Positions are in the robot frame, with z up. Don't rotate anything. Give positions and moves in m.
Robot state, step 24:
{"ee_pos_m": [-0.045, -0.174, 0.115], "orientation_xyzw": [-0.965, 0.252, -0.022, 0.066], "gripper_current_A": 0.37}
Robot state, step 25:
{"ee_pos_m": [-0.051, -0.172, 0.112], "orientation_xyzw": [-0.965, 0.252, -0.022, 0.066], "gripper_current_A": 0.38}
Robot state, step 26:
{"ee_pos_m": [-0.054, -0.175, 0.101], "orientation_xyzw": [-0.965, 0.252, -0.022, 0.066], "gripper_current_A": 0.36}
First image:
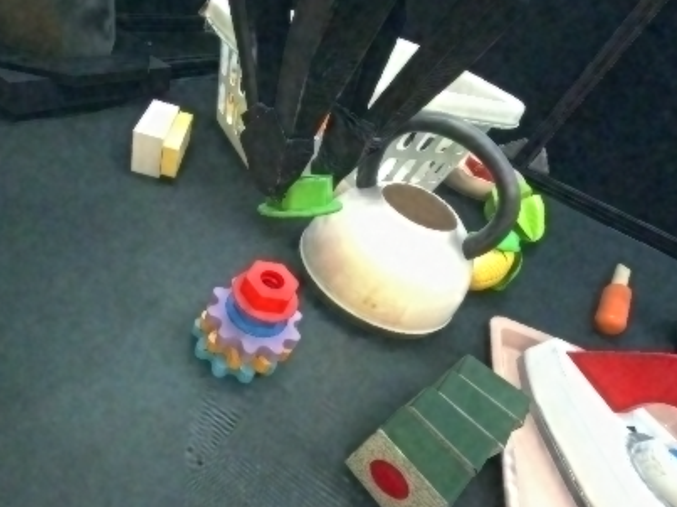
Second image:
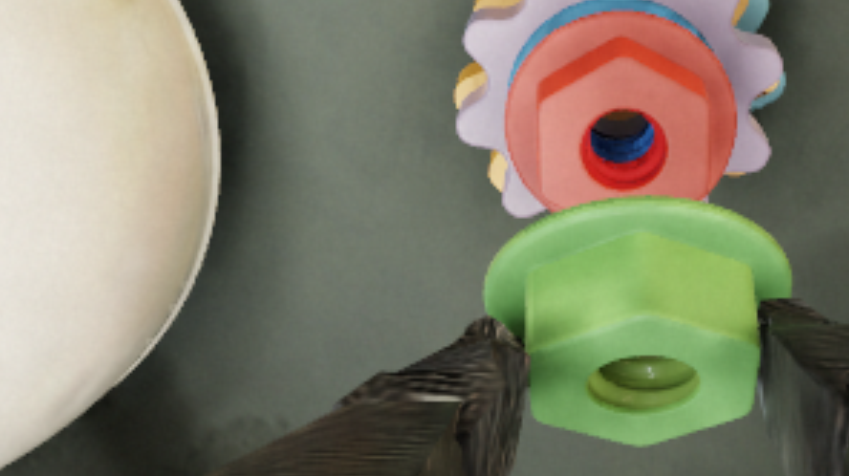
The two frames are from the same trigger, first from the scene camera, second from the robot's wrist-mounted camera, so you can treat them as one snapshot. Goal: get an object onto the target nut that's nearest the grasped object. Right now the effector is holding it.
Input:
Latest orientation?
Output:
[-0.965, 0.252, -0.022, 0.066]
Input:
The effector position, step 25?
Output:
[-0.051, -0.172, 0.112]
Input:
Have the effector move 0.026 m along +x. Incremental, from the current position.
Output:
[0.026, 0.000, 0.000]
